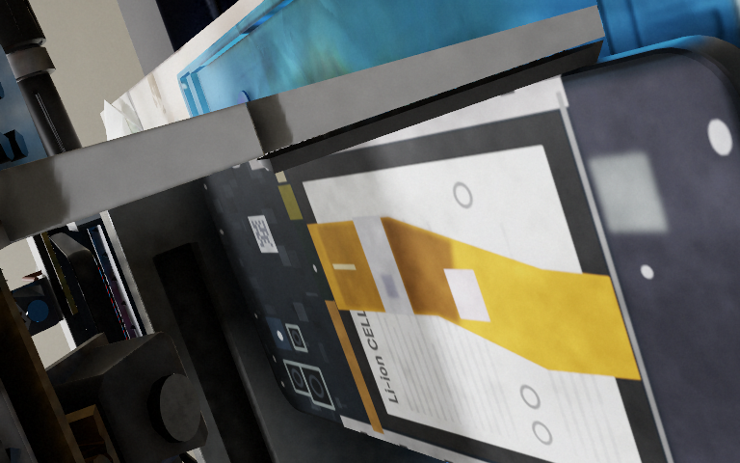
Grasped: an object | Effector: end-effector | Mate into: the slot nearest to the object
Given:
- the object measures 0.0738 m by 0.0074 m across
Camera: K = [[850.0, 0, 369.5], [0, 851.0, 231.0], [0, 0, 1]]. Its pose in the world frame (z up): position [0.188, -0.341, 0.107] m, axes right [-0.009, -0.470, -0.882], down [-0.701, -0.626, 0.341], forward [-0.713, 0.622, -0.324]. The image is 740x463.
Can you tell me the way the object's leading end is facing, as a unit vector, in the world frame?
[-0.61, 0.76, 0.20]

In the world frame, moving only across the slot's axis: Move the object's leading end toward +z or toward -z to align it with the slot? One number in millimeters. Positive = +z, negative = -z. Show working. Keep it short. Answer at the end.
Move to the right ≈ -6.1 mm, along [-0.25, -0.21, -0.95]
Move toward the bottom of the picture ≈ 27.4 mm, along [-0.73, -0.60, 0.33]
z: -6.1 × -0.95 + 27.4 × 0.33 = 14.8 mm
=> 14.8

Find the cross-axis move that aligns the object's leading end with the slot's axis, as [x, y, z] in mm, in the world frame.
[-18.5, -15.1, 14.7]

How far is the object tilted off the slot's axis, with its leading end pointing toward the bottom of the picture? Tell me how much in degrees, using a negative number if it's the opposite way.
3

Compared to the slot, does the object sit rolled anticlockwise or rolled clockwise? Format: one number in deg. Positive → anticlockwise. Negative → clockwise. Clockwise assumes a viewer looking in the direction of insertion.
1

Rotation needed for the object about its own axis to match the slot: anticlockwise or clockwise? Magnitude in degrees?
Clockwise, 1°

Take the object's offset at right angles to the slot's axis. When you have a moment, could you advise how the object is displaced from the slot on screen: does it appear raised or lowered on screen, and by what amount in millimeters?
Raised, 27.4 mm

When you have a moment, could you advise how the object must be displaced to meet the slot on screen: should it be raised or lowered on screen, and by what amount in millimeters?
Lowered, 27.4 mm

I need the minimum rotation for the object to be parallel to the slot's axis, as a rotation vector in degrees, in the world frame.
[-9, -7, 0]

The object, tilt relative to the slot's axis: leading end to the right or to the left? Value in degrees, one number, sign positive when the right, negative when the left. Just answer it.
-11

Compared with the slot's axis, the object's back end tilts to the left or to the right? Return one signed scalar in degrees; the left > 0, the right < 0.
-11

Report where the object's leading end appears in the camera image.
(251, 285)

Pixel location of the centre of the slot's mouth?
(222, 375)

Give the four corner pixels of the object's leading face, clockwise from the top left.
(196, 180), (220, 170), (302, 383), (281, 395)

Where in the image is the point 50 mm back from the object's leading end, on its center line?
(340, 291)

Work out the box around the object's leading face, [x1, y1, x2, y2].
[196, 170, 302, 395]

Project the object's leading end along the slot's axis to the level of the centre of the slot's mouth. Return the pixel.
(242, 281)
